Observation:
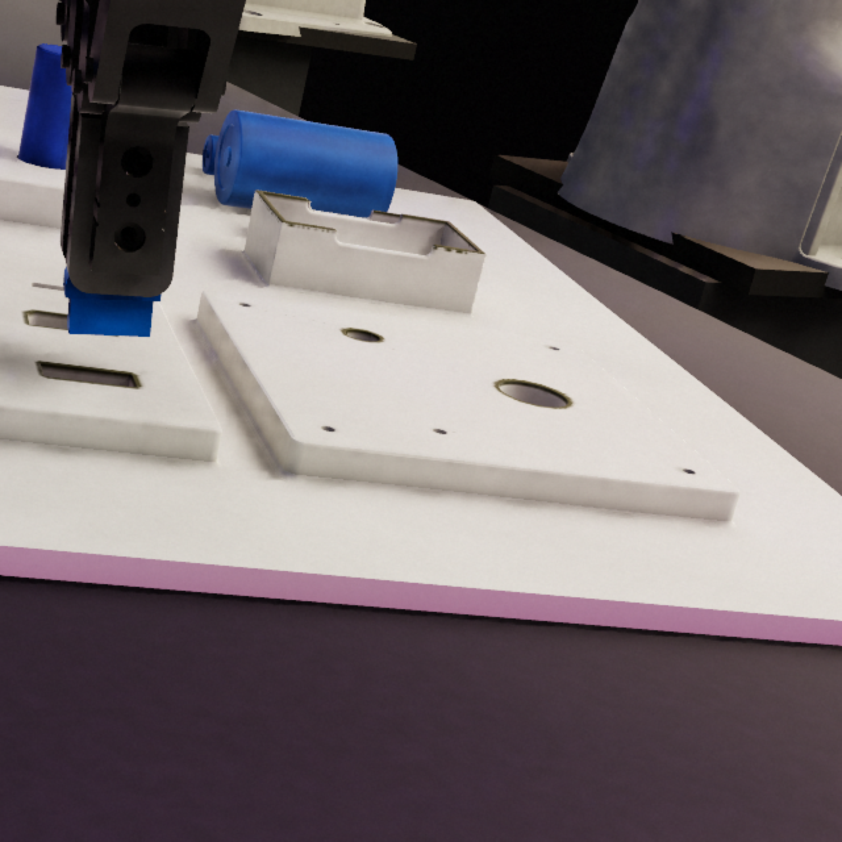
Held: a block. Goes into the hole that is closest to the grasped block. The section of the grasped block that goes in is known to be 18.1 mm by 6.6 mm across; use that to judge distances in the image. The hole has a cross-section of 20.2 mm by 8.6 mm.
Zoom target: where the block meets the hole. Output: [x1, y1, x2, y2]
[0, 210, 210, 420]
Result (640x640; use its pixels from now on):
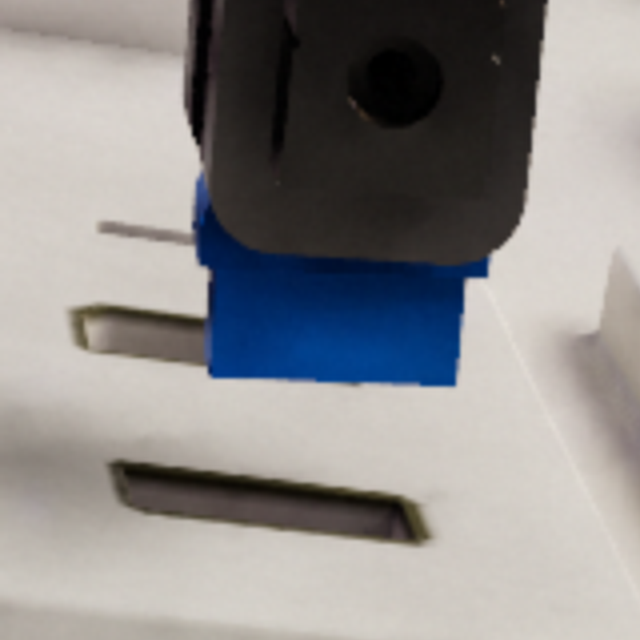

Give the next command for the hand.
Swing the block's top 5° right, pivoting on its bottom. Move the block 2.5 mm left and 3.4 mm toward the camera. Then push it straight in.

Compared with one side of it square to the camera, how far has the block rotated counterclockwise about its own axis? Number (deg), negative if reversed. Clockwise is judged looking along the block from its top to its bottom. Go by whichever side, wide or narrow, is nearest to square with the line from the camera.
+8

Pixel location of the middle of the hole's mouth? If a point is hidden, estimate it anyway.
(269, 502)

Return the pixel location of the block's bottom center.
(329, 368)

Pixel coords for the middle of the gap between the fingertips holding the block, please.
(355, 104)

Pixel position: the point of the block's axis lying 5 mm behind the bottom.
(335, 302)

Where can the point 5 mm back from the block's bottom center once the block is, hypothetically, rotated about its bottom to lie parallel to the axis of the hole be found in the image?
(341, 303)

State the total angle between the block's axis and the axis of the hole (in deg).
6
